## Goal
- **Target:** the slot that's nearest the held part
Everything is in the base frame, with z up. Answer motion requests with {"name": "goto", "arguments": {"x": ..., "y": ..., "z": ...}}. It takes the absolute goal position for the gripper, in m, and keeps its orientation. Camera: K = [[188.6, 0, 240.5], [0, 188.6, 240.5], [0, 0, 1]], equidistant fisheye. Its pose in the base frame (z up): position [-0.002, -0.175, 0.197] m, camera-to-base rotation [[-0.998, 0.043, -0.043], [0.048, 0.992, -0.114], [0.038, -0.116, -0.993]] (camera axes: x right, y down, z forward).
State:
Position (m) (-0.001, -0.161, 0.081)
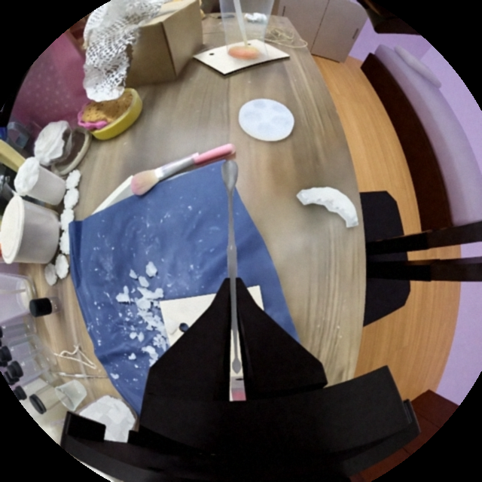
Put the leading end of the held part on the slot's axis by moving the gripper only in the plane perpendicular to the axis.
{"name": "goto", "arguments": {"x": -0.003, "y": -0.161, "z": 0.080}}
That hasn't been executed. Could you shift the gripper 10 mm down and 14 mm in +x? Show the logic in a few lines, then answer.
Now at (-0.001, -0.161, 0.081)
Move by (0.014, 0.000, -0.010)
x: -0.001 + 0.014 = 0.013
y: -0.161 + 0.000 = -0.161
z: 0.081 - 0.010 = 0.071
So: {"name": "goto", "arguments": {"x": 0.013, "y": -0.161, "z": 0.071}}
